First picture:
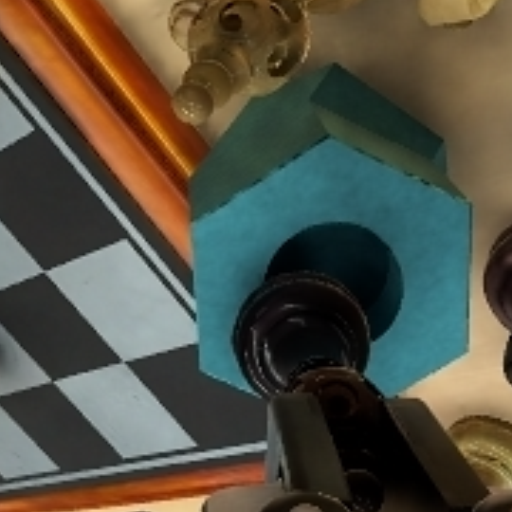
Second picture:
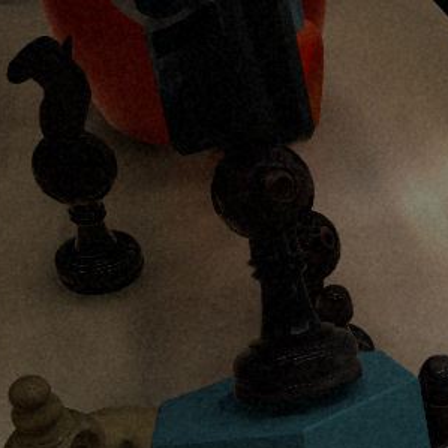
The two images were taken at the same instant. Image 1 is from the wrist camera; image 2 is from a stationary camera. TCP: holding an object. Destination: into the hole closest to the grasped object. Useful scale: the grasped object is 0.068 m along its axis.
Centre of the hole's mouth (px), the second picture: (283, 389)
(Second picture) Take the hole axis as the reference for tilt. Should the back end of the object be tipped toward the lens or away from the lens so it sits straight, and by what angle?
Toward the lens, 1.7°
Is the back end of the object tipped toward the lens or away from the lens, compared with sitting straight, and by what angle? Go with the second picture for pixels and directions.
Away from the lens, 1.7°
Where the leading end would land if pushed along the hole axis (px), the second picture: (303, 397)
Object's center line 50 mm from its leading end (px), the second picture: (256, 159)
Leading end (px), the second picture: (301, 385)
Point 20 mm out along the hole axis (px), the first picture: (346, 328)
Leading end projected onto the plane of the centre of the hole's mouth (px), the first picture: (297, 329)
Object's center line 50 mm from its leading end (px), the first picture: (337, 450)
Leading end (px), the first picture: (298, 335)
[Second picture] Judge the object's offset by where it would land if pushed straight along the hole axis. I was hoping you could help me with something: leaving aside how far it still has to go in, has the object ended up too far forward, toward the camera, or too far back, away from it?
forward
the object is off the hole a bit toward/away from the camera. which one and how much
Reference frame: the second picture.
toward, 10 mm
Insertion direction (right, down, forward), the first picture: [0.01, -0.37, 0.93]
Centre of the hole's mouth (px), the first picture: (332, 291)
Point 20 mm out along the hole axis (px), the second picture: (266, 306)
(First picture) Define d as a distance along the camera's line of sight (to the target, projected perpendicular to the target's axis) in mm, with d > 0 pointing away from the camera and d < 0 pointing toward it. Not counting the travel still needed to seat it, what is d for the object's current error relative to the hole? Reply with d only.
6
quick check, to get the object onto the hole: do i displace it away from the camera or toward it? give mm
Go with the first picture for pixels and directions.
toward the camera, 6 mm
